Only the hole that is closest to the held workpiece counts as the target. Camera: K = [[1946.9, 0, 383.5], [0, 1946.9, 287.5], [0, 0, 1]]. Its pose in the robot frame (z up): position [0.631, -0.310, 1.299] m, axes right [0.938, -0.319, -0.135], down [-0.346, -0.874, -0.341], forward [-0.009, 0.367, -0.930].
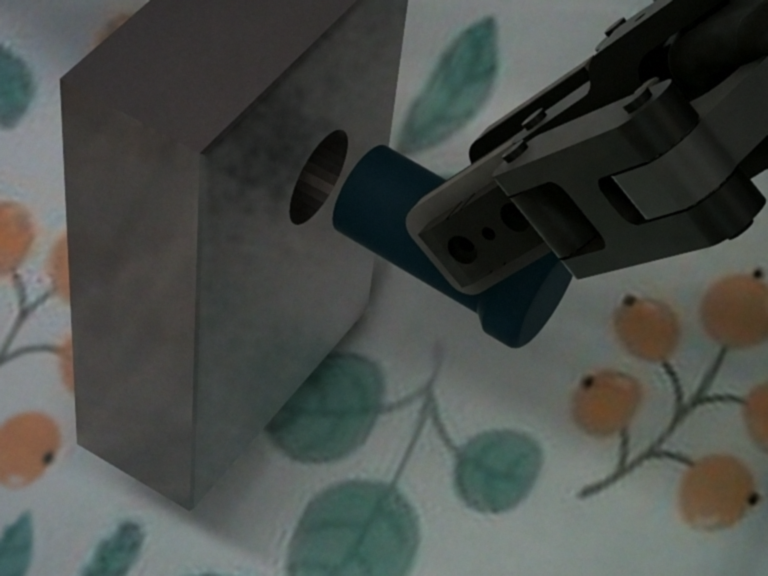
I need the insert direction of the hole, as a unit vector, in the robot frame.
[-0.64, 0.77, 0.00]
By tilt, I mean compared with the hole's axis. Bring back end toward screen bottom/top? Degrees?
Toward screen top, 2°
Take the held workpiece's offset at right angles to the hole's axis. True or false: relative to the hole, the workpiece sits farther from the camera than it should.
True
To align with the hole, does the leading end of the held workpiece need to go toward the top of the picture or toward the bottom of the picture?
down
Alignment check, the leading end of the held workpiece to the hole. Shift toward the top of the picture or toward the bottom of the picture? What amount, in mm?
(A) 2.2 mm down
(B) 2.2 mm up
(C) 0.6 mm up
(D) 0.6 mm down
A
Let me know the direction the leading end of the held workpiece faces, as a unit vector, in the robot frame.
[-0.60, 0.80, 0.00]
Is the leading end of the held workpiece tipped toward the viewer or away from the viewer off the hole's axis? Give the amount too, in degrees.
away, 1 degree
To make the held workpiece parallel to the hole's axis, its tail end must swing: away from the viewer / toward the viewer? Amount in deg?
away, 1 degree
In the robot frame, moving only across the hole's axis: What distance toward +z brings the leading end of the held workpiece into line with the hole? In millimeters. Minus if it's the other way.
0.9
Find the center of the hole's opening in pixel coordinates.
(319, 177)
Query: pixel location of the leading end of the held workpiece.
(360, 187)
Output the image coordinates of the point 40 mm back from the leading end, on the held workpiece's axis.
(514, 277)
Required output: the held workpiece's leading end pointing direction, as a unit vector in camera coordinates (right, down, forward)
[-0.82, -0.49, 0.30]
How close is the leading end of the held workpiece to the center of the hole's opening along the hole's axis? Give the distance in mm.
8.9 mm
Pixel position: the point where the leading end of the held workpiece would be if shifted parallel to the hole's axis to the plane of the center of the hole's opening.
(325, 169)
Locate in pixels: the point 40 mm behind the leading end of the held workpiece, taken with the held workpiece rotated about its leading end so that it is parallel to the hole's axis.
(519, 270)
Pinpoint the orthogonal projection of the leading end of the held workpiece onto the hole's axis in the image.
(353, 195)
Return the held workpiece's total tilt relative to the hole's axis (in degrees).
2 degrees
